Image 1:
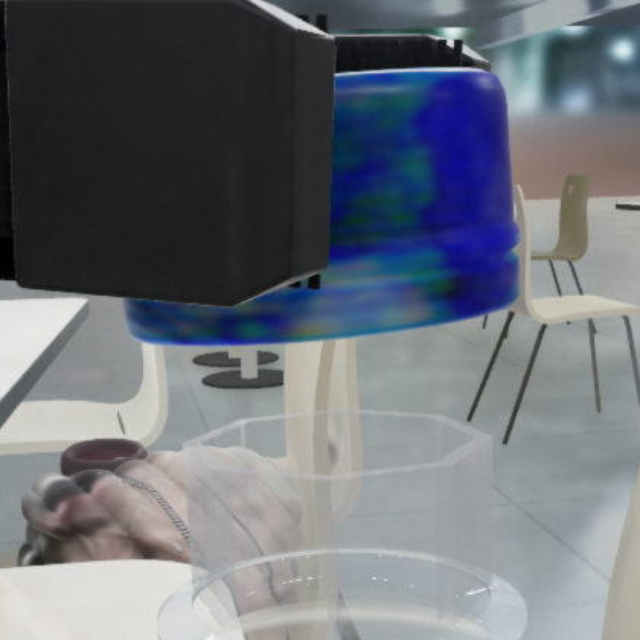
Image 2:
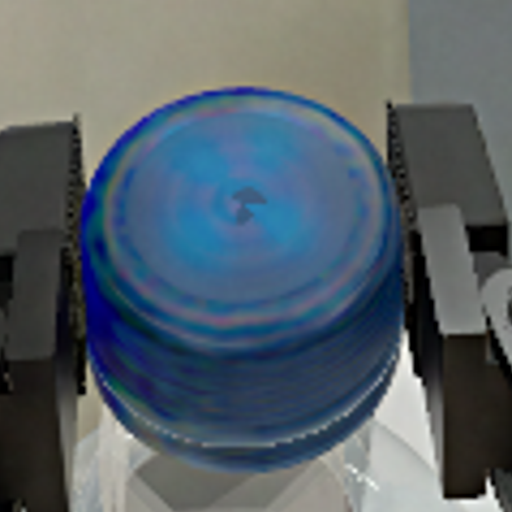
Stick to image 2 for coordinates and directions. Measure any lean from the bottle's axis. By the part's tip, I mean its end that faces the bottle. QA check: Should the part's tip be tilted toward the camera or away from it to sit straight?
The tip should be tilted 3° toward the camera.

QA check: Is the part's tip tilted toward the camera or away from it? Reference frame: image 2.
The tip is tilted 3° away from the camera.

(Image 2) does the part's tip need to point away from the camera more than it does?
no

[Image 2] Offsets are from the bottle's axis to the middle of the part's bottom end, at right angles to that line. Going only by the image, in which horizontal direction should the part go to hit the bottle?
Leftward

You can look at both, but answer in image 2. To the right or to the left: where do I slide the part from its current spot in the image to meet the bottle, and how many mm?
To the left, 2.8 mm
